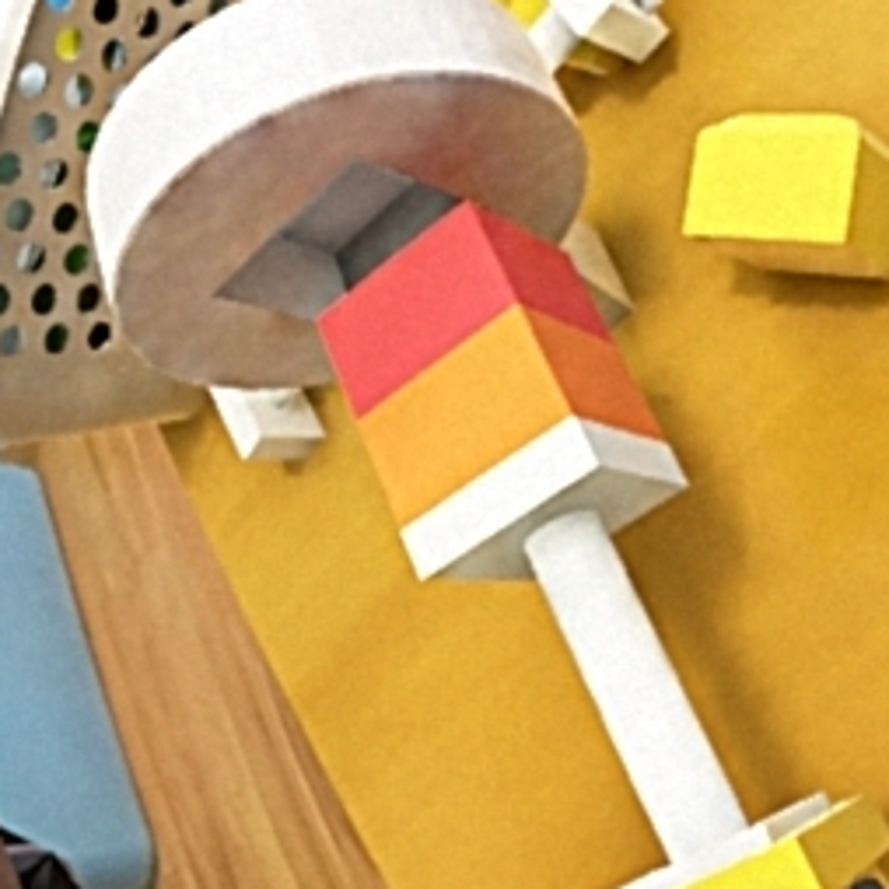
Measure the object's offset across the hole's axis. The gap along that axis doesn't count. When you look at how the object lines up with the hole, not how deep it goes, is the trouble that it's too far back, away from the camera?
No
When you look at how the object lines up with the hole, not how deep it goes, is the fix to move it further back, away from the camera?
Yes
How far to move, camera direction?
3.6 mm away from the camera.
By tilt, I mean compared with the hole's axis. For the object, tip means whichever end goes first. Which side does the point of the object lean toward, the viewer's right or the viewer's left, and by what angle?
The viewer's left, 2°
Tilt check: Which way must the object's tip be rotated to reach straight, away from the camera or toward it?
The tip must be rotated 2° away from the camera.
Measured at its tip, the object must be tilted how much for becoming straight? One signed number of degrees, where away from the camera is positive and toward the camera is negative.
+2°
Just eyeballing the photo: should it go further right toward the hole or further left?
It should go further left.
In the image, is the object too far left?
No
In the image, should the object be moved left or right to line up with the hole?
Left
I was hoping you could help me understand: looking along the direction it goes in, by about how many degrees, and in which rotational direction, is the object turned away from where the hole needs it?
5° clockwise
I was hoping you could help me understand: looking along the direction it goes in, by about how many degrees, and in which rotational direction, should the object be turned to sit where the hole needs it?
5° counterclockwise
